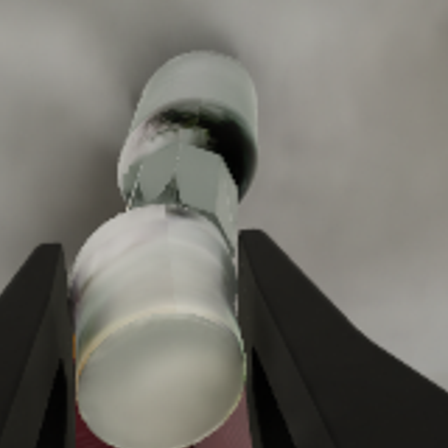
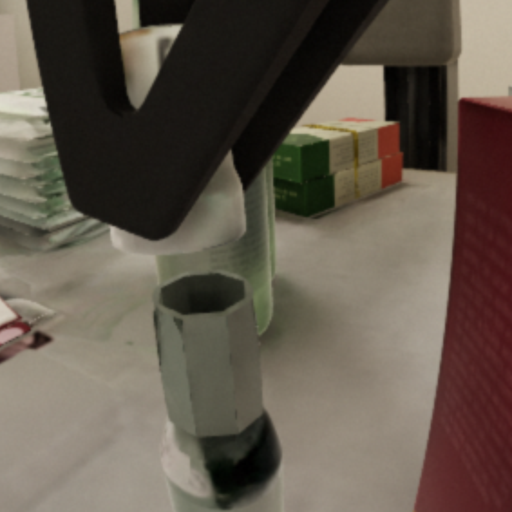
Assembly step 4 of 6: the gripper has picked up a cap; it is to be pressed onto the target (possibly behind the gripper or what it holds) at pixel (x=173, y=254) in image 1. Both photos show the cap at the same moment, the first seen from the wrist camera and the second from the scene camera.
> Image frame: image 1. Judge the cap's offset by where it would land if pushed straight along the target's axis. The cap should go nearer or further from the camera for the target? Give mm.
Further, 1.2 mm.
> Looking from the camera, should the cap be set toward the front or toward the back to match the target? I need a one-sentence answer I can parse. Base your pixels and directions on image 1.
It should be set toward the back.
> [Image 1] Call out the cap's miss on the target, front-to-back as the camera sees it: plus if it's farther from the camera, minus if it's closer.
-1.2 mm
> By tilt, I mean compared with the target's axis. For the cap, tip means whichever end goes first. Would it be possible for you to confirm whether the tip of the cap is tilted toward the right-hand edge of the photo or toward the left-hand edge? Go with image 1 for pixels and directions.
It is tilted toward the left-hand edge.
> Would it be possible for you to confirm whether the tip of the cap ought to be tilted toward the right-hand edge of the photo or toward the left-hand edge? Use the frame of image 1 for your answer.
It ought to be tilted toward the right-hand edge.
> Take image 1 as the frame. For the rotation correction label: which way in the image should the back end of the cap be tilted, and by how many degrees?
Left, 7°
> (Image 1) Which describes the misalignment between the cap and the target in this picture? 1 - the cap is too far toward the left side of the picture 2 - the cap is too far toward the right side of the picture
1
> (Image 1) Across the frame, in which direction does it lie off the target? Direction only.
left
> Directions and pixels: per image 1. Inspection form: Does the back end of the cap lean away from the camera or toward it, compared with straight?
The back end leans 6° toward the camera.
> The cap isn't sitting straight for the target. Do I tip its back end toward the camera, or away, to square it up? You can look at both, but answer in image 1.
Away
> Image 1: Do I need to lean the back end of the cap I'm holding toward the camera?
No.
